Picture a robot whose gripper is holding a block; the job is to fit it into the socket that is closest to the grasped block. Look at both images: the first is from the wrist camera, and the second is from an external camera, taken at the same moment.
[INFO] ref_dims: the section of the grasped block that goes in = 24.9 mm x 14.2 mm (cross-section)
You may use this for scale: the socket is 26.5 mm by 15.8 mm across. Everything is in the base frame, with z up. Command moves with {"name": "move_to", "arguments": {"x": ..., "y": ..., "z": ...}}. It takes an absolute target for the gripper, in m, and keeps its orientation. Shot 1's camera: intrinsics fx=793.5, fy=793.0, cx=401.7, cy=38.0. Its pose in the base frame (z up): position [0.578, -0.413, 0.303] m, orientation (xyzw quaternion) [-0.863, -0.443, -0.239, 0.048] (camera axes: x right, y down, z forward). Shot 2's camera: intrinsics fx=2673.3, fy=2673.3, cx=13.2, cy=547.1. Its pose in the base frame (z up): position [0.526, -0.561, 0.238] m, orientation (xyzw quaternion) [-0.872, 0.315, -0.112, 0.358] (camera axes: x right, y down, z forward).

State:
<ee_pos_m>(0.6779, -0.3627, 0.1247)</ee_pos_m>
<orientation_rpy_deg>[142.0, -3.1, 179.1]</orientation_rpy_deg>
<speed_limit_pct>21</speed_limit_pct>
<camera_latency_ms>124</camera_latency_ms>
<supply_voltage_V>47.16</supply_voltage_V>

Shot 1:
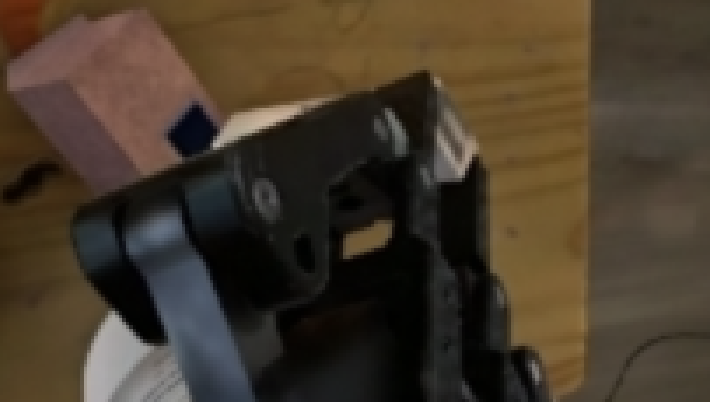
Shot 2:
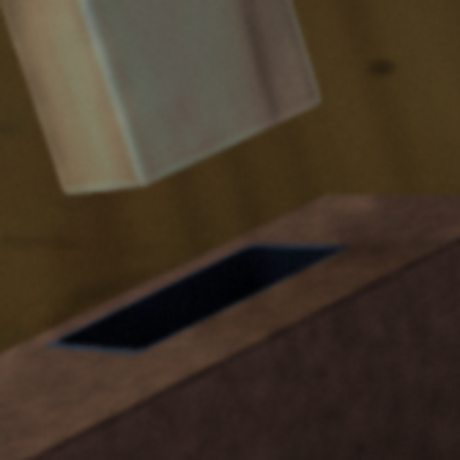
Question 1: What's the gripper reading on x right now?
0.6779 m

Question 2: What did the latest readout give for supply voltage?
47.16 V
